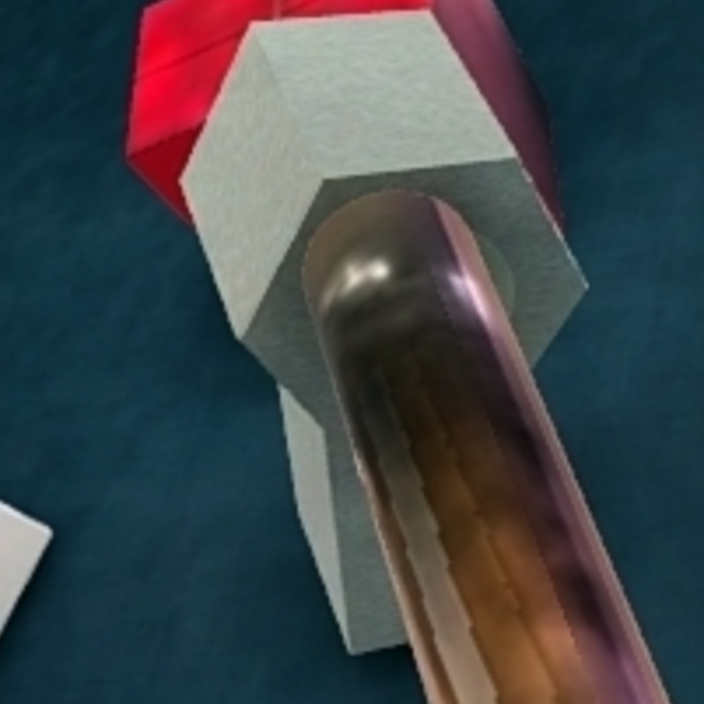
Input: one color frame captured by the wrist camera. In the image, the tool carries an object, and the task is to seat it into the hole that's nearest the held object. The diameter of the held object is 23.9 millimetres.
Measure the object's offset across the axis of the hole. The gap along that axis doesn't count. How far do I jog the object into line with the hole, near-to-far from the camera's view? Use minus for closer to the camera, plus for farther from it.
+11.5 mm

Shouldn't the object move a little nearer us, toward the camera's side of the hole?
No

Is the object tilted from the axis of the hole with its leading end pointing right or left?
Right

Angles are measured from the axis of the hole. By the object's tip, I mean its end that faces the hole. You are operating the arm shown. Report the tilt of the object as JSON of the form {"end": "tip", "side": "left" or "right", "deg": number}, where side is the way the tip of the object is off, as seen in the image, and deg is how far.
{"end": "tip", "side": "right", "deg": 4}

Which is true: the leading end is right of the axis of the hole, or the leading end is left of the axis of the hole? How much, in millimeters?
Left, 1.1 mm

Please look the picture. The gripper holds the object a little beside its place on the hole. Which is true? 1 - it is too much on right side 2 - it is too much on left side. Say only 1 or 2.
2

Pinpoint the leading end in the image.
[388, 264]

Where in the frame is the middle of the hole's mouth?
[421, 313]

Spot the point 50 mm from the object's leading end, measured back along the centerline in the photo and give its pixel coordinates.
[486, 533]

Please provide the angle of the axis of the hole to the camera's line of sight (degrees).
40°

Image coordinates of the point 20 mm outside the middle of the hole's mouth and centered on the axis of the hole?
[465, 403]

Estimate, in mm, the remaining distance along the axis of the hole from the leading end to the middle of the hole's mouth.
2.1 mm

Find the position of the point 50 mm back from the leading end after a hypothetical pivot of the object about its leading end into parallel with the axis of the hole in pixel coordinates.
[512, 520]

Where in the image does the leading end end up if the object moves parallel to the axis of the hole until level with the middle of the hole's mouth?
[384, 255]
